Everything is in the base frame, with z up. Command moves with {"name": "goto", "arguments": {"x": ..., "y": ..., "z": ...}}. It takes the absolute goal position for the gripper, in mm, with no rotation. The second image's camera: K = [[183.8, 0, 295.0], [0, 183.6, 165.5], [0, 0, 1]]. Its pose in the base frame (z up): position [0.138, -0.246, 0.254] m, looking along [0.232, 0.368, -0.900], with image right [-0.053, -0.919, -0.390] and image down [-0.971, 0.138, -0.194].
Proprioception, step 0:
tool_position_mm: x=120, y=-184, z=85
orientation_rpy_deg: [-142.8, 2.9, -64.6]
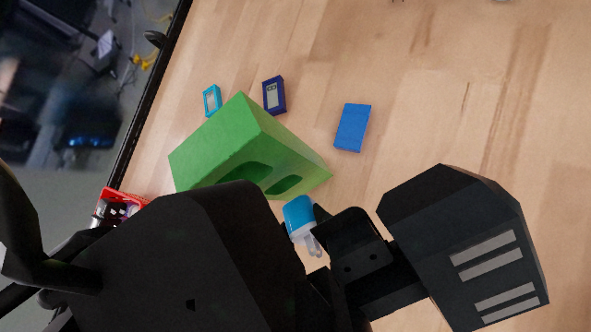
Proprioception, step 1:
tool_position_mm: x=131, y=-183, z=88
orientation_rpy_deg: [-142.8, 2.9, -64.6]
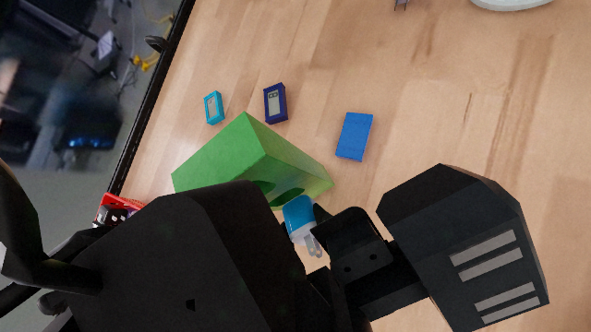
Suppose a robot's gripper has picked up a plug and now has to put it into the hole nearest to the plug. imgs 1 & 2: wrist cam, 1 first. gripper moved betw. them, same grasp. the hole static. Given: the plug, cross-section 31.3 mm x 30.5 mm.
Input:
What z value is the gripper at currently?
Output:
88

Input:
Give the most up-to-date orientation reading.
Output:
[-142.8, 2.9, -64.6]

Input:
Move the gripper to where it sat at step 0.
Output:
{"name": "goto", "arguments": {"x": 120, "y": -184, "z": 85}}
